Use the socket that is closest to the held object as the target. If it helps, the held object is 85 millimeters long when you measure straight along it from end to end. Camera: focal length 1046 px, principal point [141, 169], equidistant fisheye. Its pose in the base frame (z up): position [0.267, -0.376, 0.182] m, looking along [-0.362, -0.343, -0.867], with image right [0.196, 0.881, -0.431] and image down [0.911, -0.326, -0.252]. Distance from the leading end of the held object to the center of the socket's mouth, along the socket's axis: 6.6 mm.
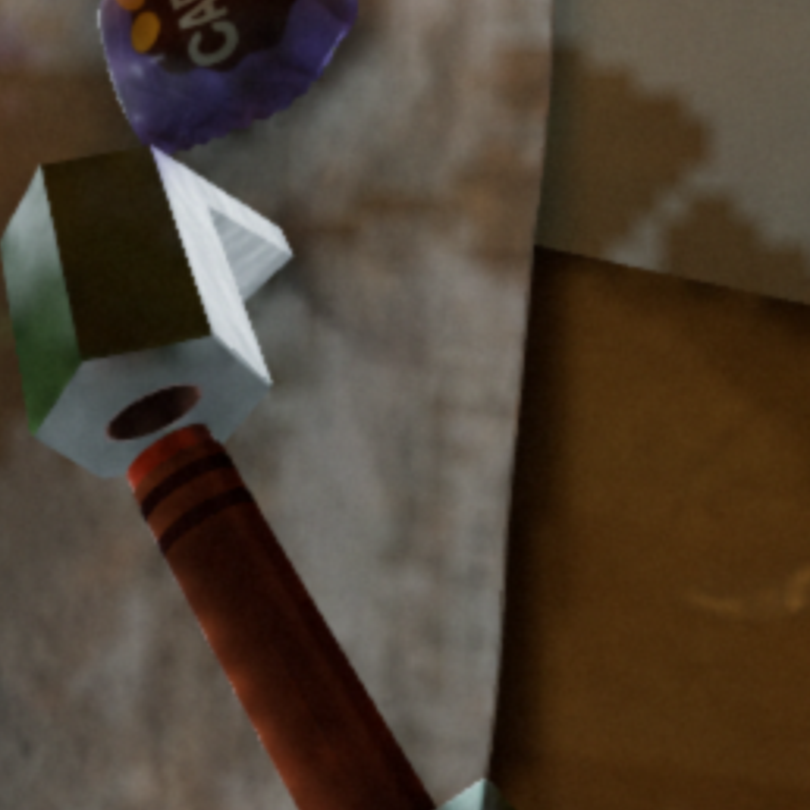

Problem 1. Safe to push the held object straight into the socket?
No. Tilt the held object's rear end 12° left and 3° closer to the camera, pivoting on its leading end. Move the held object 1.7 mm farther from the camera. Then slide it straight in.

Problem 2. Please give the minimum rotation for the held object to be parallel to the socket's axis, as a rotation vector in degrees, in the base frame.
[5, -7, -8]

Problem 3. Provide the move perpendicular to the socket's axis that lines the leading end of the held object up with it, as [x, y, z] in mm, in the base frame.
[0.8, -0.8, -1.3]

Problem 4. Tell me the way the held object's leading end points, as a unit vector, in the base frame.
[-0.89, -0.38, -0.25]
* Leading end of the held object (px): [165, 449]
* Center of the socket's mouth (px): [153, 413]
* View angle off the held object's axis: 62°
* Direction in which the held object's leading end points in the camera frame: [-0.40, -0.63, 0.67]
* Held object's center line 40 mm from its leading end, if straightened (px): [253, 772]
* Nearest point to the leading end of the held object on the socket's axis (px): [165, 457]
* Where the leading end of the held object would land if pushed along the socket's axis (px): [153, 405]
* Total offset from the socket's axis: 1.7 mm
